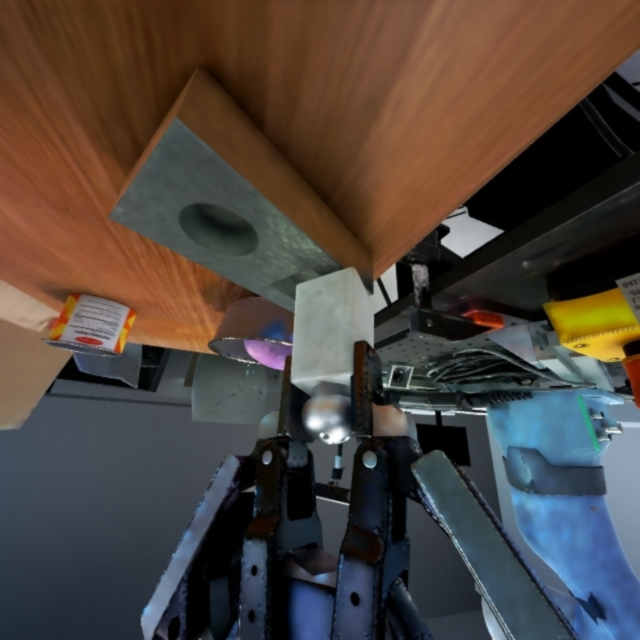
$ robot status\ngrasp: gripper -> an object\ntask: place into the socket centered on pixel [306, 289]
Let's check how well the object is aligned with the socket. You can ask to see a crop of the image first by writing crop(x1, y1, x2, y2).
crop(170, 220, 500, 550)
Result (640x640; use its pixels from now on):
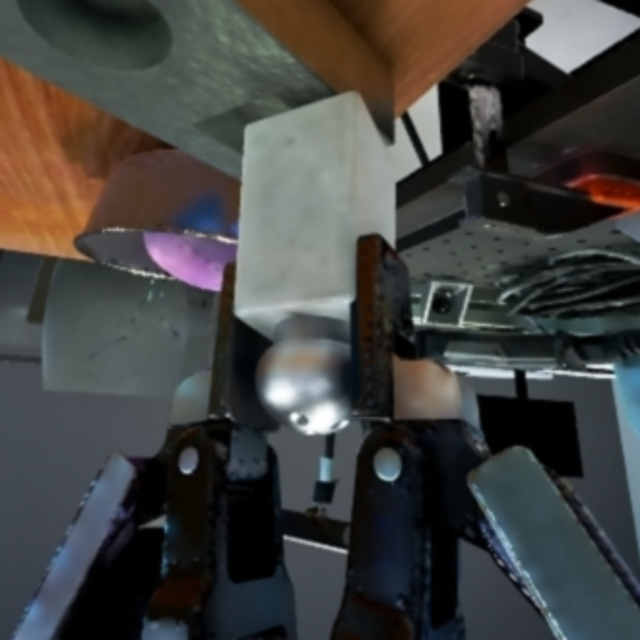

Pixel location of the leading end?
(323, 146)

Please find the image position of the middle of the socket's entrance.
(265, 134)

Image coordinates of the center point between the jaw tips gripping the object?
(315, 261)

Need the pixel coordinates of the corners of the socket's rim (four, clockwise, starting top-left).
(189, 124), (271, 93), (338, 143), (260, 164)

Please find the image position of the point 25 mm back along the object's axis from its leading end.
(320, 215)

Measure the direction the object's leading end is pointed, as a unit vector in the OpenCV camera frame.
[0.07, -0.81, 0.59]

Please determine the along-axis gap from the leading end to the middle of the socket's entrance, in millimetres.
11

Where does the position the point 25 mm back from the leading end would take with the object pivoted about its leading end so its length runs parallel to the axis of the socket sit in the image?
(318, 225)

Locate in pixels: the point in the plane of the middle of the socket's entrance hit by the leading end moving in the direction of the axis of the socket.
(324, 114)

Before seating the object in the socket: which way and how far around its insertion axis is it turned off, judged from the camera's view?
clockwise 10°

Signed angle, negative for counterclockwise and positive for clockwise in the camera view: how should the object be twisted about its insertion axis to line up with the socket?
-10°

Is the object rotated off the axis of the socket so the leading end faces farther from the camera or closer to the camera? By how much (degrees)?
15 degrees farther

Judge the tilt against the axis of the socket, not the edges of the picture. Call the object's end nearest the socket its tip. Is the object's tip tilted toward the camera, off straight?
No.

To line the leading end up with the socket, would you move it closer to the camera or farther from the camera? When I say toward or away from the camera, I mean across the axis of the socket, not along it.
Farther

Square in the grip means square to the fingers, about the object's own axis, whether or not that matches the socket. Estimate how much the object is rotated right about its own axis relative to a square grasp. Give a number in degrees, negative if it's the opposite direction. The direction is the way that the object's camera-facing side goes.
2

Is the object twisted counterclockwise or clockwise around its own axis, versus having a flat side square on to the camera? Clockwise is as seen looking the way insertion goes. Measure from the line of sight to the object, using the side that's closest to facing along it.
Counterclockwise
